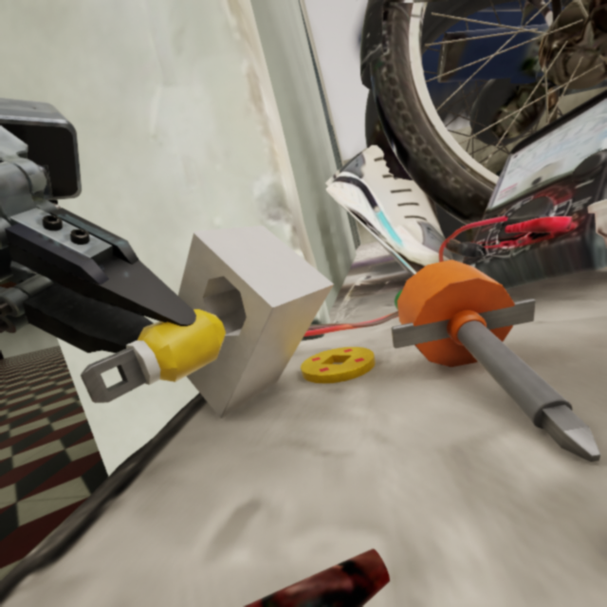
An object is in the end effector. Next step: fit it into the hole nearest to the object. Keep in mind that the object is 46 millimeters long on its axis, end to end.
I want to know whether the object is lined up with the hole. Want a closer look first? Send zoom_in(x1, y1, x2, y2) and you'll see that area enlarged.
zoom_in(30, 170, 340, 480)
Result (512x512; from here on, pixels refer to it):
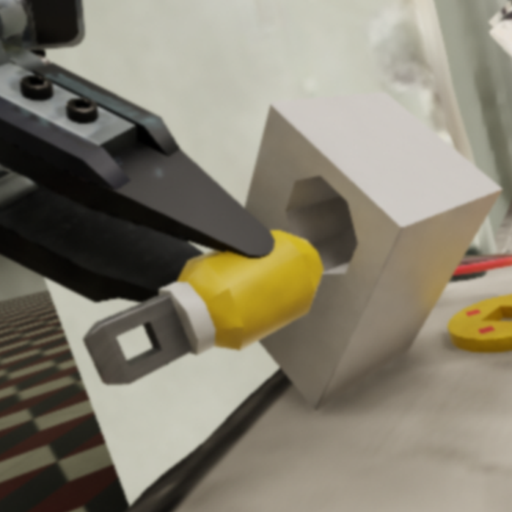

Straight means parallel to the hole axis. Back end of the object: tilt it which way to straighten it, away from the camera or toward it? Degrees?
Toward the camera, 5°

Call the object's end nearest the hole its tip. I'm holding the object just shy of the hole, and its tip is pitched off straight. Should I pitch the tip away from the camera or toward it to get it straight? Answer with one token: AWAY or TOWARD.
AWAY

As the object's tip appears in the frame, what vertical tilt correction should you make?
Tip tilted down

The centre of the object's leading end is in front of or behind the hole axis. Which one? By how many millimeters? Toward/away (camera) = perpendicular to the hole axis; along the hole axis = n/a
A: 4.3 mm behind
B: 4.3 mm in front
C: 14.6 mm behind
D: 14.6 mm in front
B

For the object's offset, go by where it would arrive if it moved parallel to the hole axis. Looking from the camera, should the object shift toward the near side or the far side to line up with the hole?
Far side
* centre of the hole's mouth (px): (319, 226)
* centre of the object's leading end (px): (309, 260)
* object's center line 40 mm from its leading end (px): (132, 343)
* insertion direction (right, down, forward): [0.59, -0.24, 0.77]
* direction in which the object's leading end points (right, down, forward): [0.62, -0.33, 0.71]
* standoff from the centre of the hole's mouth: 9.4 mm
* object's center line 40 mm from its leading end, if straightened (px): (131, 327)
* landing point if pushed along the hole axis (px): (339, 248)
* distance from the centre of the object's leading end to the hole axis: 8.1 mm
